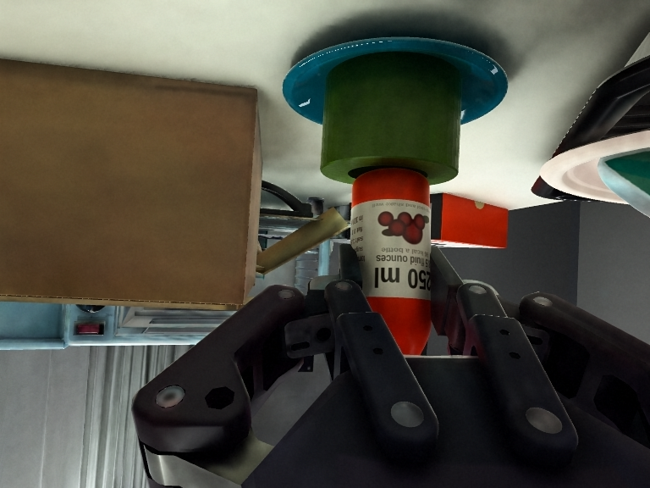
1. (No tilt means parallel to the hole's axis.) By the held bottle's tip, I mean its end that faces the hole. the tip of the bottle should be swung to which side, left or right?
right

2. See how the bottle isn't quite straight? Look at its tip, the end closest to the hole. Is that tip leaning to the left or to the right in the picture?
Left

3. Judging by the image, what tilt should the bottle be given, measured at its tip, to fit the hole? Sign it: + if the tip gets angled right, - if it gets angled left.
2°

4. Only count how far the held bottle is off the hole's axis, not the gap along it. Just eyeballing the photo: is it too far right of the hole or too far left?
It's too far right.

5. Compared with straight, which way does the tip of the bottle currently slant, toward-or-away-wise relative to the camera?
Away from the camera

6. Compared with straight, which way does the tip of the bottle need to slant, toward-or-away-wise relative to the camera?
Toward the camera

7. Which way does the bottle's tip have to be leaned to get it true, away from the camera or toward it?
Toward

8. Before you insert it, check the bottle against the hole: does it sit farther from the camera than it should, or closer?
Closer
